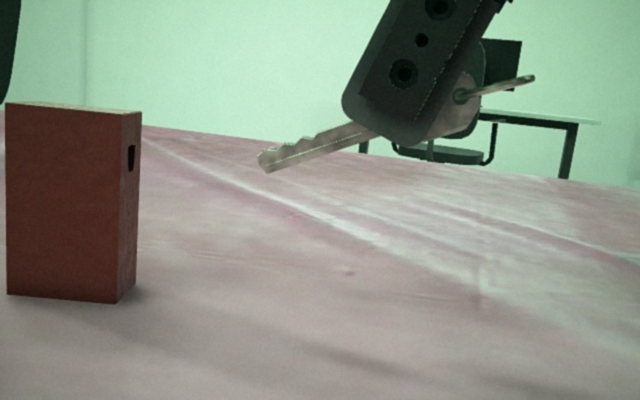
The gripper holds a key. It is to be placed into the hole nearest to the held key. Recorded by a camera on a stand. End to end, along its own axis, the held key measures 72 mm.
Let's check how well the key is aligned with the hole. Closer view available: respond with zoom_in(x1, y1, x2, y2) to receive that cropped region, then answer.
zoom_in(70, 0, 460, 390)
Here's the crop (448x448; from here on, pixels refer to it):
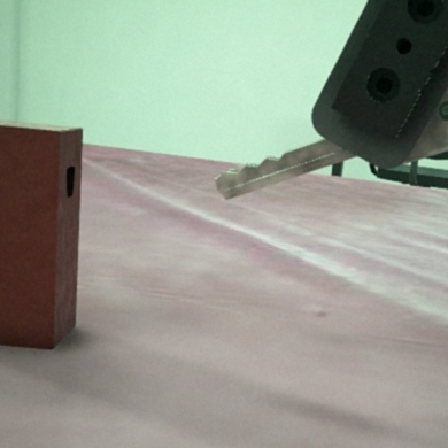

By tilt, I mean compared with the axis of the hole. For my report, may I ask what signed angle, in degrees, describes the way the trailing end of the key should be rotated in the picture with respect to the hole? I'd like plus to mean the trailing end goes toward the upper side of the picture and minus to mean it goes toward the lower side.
-23°

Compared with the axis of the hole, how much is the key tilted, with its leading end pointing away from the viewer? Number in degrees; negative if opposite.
16

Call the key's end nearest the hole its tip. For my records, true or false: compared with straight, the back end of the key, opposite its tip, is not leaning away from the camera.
True

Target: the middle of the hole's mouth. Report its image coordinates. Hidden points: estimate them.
[70, 181]

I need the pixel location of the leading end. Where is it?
[219, 188]

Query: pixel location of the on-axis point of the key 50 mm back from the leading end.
[430, 116]

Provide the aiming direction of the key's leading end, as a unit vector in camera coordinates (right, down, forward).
[-0.92, 0.29, 0.25]

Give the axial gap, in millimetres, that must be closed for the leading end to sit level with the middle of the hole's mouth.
34.9 mm

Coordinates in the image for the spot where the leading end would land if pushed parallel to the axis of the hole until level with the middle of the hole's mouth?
[69, 173]

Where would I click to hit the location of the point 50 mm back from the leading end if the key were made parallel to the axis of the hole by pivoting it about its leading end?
[432, 209]
